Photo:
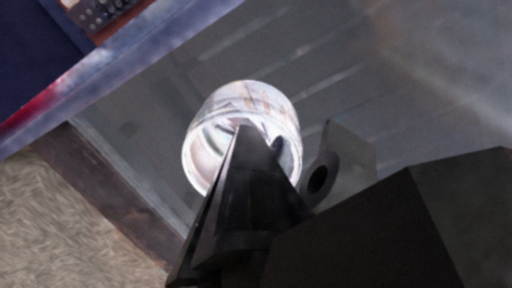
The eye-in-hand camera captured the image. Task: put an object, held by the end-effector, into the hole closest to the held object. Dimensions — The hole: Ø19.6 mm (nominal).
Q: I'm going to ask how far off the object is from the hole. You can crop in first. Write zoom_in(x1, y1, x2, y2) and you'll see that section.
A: zoom_in(190, 60, 380, 250)
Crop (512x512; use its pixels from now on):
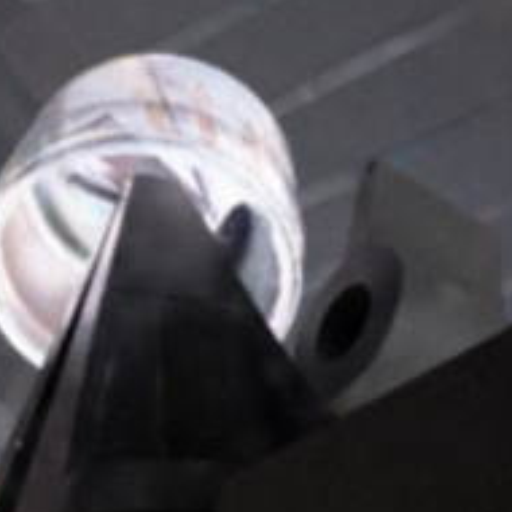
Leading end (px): (248, 252)
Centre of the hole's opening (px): (342, 322)
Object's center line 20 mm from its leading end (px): (161, 215)
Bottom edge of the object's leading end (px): (229, 295)
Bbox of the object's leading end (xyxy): [224, 209, 273, 296]
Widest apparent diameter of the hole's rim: 87 px
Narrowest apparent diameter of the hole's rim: 41 px
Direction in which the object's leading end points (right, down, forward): [0.88, 0.37, 0.29]
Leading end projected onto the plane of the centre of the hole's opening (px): (366, 318)
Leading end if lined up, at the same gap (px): (229, 260)
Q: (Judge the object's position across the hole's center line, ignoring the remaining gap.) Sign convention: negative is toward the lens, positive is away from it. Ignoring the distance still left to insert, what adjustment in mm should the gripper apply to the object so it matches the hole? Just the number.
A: 9
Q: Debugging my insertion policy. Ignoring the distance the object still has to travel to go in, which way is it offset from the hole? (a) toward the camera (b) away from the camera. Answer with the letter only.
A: a
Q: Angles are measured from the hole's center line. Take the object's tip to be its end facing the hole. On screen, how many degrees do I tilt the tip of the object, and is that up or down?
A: 6°, down
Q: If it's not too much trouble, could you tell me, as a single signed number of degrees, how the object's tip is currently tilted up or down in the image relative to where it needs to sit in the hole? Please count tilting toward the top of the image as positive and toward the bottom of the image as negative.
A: +6°
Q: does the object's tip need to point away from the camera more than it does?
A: no
